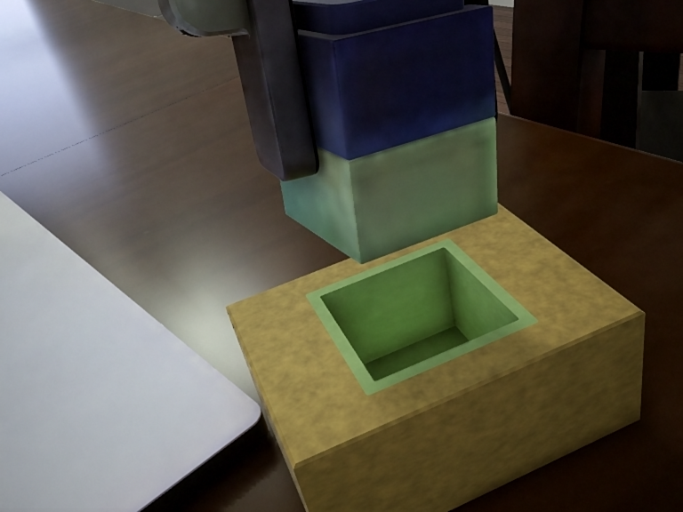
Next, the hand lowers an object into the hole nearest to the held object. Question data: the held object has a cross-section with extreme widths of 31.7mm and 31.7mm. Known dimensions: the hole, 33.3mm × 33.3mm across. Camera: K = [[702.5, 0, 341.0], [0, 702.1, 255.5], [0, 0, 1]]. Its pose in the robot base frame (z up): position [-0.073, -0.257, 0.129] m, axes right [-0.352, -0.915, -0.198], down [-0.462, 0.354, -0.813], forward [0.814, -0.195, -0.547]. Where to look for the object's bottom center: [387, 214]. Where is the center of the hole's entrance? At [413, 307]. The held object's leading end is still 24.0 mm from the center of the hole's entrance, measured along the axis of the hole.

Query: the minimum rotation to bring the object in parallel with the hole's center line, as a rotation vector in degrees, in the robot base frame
[-7, -5, 0]
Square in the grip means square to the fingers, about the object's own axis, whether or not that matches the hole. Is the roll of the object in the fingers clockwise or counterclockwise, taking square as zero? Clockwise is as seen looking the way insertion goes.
Counterclockwise
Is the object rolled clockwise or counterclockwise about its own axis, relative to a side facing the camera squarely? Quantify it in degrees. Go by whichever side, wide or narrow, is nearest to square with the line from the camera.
30.7° counterclockwise
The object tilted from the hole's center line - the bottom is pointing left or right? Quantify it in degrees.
4.7° left
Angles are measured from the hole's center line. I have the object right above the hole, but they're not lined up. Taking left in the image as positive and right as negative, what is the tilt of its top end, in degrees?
-4.7°
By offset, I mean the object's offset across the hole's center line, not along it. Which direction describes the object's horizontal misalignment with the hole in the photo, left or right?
Left
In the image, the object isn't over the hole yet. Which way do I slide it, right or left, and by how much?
Right, 1.8 mm
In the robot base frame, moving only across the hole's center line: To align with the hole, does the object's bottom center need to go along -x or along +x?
-x
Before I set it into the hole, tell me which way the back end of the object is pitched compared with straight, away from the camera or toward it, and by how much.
Away from the camera by 7.2°
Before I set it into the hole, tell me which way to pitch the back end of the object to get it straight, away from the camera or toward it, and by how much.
Toward the camera by 7.2°
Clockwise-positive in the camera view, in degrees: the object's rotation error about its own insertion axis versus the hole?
-9.8°
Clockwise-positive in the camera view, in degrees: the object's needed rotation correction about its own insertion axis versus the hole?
9.8°
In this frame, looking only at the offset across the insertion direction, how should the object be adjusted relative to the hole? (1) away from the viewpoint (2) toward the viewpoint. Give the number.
2
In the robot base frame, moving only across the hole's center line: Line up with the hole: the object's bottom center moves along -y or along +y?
-y
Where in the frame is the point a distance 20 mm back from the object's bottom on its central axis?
[377, 119]
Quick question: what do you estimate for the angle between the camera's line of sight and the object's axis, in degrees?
66.6
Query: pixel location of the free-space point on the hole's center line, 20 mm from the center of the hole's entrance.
[399, 232]
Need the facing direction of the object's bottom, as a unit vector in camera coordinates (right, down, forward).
[0.12, 0.89, 0.44]
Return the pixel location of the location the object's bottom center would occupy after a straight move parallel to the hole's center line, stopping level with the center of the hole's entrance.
[404, 304]
